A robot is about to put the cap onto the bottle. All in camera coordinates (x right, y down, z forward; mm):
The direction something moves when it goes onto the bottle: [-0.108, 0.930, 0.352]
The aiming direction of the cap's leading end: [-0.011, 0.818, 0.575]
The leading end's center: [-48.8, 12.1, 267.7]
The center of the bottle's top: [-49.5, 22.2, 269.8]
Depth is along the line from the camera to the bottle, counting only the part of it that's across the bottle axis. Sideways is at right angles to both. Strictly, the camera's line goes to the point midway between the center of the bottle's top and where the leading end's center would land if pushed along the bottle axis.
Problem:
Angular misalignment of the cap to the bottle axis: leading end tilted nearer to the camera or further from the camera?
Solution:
Further
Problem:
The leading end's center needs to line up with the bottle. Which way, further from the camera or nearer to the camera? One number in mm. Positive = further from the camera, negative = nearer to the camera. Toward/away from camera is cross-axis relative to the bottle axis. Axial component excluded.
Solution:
-1.6
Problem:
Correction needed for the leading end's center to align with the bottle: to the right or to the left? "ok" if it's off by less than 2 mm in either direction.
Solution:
ok
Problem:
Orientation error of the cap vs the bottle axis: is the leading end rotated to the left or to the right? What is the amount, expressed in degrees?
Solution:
Right, 7 deg
